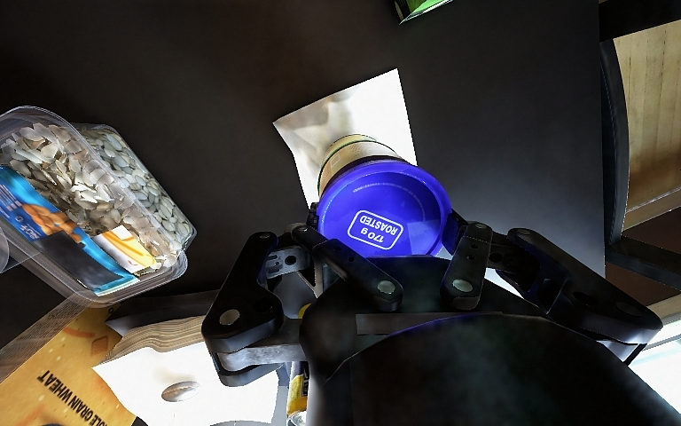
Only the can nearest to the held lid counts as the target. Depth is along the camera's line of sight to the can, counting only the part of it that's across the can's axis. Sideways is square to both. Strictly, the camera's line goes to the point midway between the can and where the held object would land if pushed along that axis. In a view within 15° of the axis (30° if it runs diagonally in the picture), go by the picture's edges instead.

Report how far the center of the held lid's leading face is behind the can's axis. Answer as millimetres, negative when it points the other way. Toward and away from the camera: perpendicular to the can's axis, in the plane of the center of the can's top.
1
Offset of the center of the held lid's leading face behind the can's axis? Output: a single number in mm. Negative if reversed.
1
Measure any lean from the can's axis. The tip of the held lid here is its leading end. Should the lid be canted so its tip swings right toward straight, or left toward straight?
Left
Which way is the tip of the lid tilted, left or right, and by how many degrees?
Right, 3 degrees
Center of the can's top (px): [375, 212]
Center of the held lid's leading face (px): [380, 224]
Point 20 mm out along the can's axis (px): [381, 225]
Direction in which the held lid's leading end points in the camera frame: [-0.02, -0.45, 0.89]
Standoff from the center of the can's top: 17 mm
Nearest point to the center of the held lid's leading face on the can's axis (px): [380, 223]
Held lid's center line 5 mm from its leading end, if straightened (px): [382, 228]
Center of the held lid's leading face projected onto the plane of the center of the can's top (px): [375, 213]
